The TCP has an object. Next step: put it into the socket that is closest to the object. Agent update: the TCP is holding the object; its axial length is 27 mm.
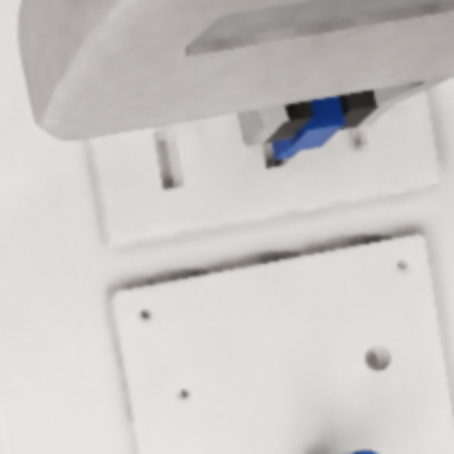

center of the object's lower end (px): [282, 134]
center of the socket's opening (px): [276, 138]
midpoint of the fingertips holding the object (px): [298, 116]
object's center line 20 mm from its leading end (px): [310, 104]
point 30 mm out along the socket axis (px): [317, 101]
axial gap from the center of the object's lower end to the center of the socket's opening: 10.0 mm
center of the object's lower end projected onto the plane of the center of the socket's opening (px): [270, 145]
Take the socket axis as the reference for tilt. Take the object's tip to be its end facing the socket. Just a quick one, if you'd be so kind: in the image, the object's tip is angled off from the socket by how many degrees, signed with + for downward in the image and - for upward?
+4.3°
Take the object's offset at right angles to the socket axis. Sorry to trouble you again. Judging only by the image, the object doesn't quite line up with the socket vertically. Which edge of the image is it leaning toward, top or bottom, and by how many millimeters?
Bottom, 2.3 mm
